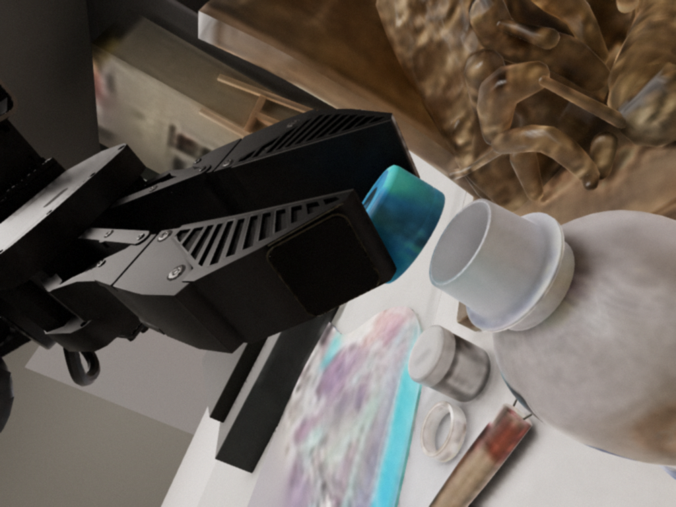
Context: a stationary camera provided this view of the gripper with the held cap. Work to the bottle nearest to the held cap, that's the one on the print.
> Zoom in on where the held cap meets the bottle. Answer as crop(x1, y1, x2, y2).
crop(340, 120, 570, 350)
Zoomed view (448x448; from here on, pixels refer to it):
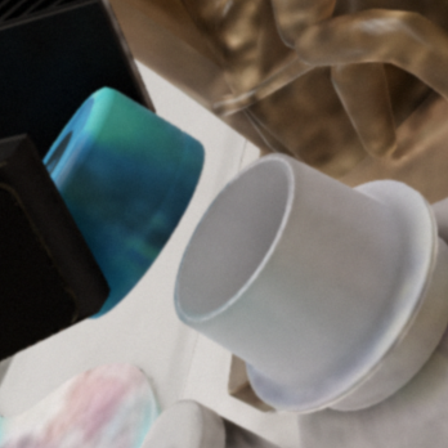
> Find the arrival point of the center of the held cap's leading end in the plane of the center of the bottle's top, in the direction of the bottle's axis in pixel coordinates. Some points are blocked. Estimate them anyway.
[166, 244]
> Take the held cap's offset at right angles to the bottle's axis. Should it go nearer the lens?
Yes
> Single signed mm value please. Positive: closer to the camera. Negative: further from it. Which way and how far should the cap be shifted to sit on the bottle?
19
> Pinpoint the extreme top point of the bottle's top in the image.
[282, 151]
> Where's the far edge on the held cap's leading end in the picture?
[124, 219]
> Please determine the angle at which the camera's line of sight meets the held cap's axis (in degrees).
76°
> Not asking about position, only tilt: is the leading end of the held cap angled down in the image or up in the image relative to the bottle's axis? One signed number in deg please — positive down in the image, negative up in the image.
3
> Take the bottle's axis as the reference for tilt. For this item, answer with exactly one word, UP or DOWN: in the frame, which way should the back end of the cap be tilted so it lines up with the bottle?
DOWN
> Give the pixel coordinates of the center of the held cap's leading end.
[142, 231]
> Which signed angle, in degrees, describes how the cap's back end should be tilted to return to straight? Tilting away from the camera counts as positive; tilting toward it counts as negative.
-5°
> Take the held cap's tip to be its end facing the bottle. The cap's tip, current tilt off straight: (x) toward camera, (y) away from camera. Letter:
x
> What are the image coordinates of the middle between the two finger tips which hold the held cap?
[103, 143]
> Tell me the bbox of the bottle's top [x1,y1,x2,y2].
[173, 152, 298, 327]
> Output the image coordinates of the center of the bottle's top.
[231, 238]
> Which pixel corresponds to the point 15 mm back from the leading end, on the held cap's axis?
[58, 178]
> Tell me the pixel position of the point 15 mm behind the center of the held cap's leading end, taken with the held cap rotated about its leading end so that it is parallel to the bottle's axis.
[56, 184]
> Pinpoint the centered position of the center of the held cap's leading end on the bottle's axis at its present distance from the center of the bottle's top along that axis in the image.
[203, 223]
